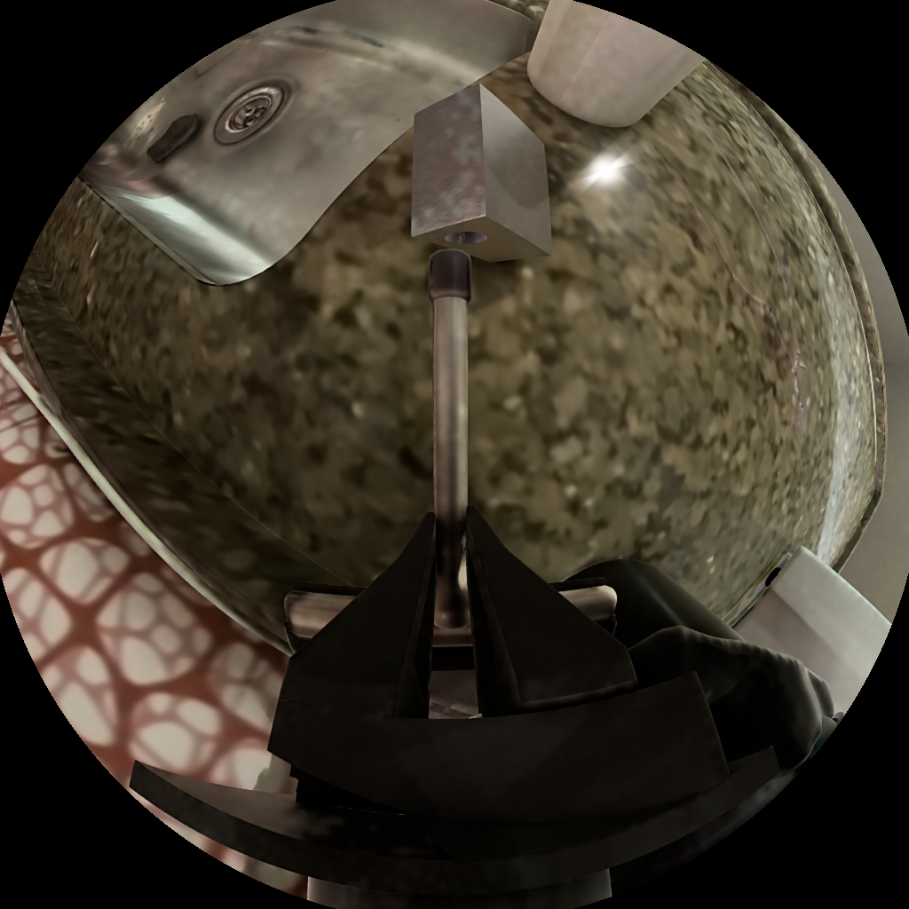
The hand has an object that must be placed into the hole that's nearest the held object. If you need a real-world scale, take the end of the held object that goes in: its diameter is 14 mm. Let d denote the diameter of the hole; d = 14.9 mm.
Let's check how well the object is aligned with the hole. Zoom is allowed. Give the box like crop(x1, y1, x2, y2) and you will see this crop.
crop(320, 160, 590, 430)
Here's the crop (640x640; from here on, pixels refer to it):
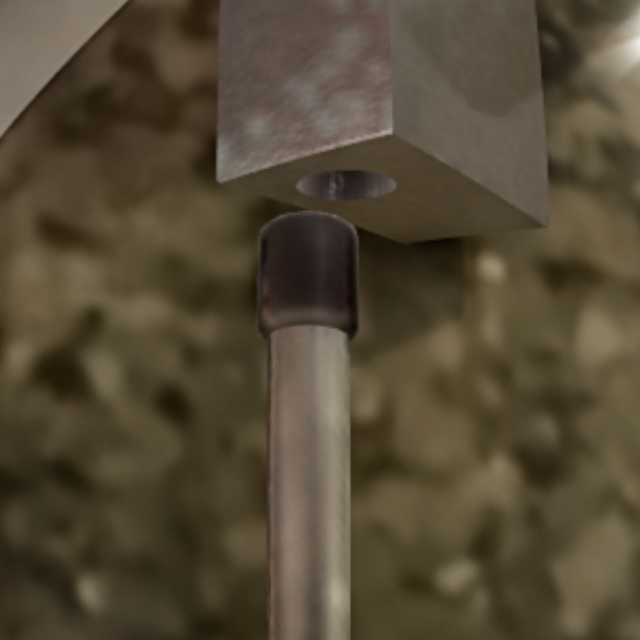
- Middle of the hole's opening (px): [346, 185]
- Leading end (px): [308, 230]
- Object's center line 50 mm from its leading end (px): [309, 573]
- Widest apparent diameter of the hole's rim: 99 px
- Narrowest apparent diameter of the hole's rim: 30 px
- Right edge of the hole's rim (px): [396, 186]
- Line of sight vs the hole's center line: 71 deg
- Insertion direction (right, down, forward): [-0.01, -0.94, -0.33]
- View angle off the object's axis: 63 deg
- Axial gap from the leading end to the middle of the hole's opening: 9.0 mm
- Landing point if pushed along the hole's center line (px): [307, 174]
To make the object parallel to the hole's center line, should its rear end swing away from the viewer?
Yes
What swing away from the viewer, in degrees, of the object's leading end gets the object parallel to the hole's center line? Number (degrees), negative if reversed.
-12
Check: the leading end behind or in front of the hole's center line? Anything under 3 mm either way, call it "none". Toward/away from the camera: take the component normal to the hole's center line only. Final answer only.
In front
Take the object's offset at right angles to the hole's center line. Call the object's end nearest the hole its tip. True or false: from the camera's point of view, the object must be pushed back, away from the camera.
True
